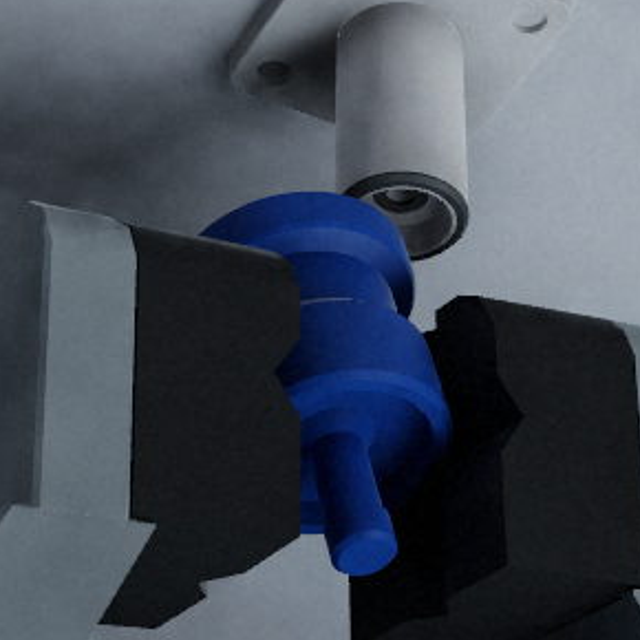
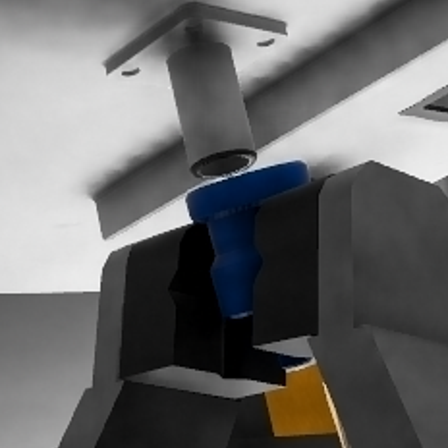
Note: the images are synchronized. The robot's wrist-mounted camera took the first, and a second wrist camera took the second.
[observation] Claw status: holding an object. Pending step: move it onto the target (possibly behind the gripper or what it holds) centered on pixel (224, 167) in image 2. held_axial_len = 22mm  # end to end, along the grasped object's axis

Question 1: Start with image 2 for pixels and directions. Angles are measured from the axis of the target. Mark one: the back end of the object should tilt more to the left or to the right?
left
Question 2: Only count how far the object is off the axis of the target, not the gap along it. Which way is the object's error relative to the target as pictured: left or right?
Right
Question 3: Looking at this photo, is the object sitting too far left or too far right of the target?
It's sitting too far right.
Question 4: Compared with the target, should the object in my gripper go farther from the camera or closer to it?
It should go farther from the camera.
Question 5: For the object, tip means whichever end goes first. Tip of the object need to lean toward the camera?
No
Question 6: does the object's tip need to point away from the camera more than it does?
yes
